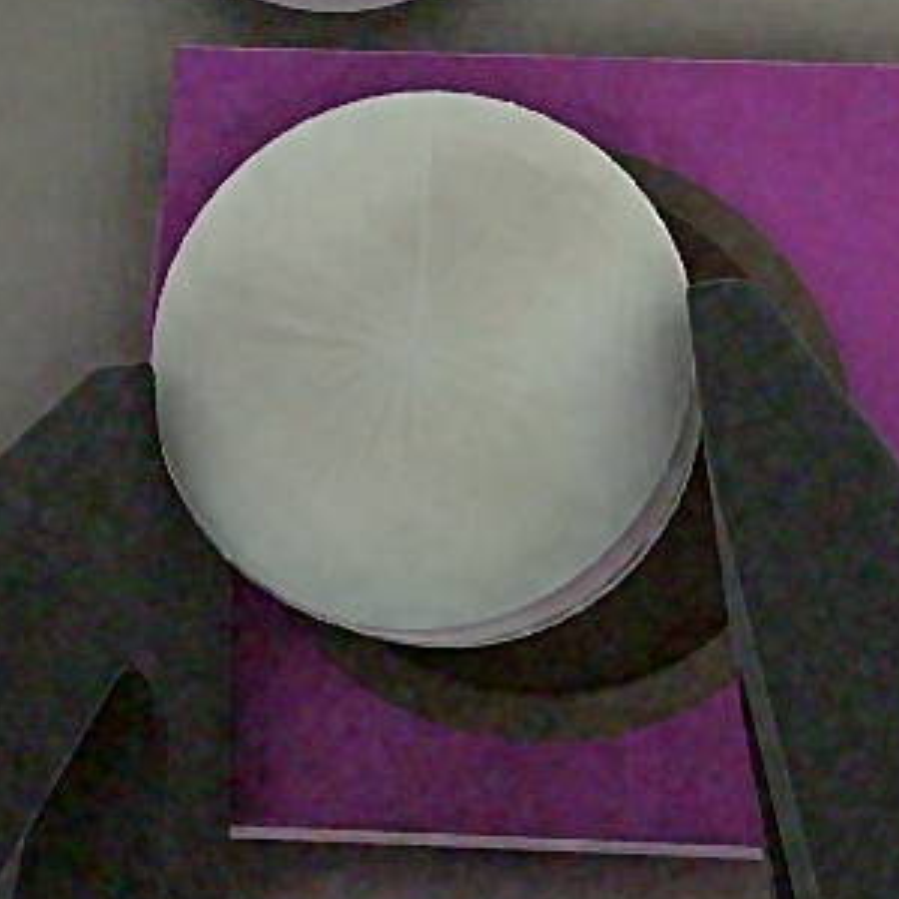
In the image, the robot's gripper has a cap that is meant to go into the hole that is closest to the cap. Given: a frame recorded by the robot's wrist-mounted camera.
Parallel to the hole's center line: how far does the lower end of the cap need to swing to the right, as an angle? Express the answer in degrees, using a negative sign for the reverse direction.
-8

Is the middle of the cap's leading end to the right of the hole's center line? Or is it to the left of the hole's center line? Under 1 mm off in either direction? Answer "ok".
left

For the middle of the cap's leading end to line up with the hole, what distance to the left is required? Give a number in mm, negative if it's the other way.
-5.1

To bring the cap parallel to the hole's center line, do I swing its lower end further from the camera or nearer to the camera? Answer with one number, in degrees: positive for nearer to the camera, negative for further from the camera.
9

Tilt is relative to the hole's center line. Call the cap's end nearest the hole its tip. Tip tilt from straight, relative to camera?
9° away from the camera.
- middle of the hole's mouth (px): [537, 422]
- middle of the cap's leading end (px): [449, 394]
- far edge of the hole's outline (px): [562, 178]
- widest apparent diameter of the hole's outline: 543 px
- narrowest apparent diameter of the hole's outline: 515 px
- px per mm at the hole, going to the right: 17.8
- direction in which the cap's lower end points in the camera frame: [0.17, 0.19, 0.97]
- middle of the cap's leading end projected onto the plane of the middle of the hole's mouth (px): [448, 409]
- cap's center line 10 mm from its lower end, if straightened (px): [450, 330]
